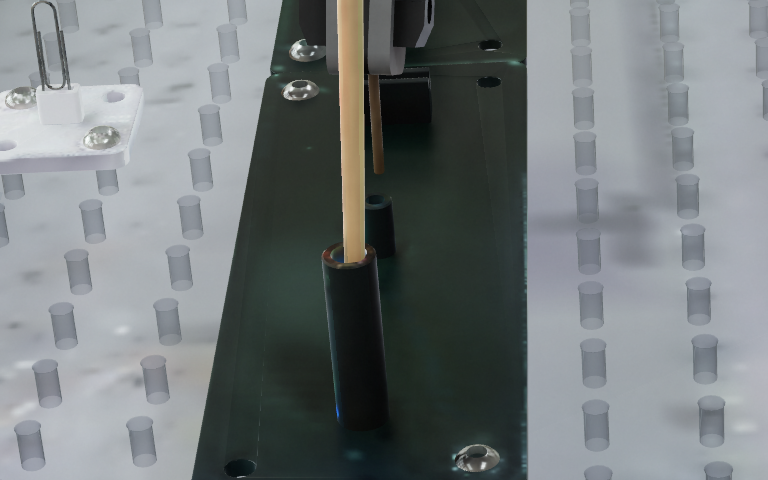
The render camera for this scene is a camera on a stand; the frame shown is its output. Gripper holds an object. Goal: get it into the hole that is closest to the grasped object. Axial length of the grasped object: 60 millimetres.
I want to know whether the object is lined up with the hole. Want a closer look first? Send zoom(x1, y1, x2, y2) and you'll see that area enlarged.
zoom(320, 50, 490, 220)
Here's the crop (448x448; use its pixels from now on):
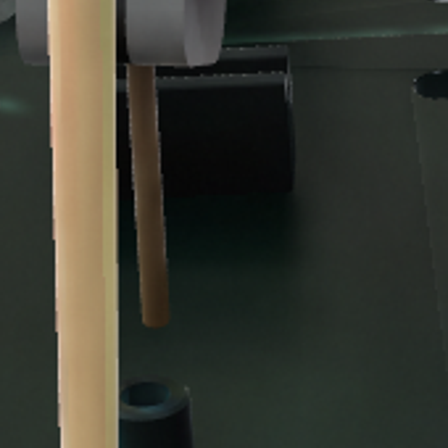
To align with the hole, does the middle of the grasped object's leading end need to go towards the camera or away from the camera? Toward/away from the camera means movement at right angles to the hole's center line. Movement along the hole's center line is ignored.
Towards
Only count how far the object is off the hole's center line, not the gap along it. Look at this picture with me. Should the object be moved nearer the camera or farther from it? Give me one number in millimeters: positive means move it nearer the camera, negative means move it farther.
+8.0 mm
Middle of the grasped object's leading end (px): [156, 322]
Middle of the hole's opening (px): [145, 394]
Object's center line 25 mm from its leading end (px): [140, 74]
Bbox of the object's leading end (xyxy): [142, 315, 170, 329]
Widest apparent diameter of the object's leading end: 28 px
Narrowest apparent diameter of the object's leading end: 13 px
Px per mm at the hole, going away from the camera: 5.4
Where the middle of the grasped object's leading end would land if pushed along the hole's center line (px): [158, 350]
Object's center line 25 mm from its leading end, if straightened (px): [135, 74]
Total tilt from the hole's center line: 1°
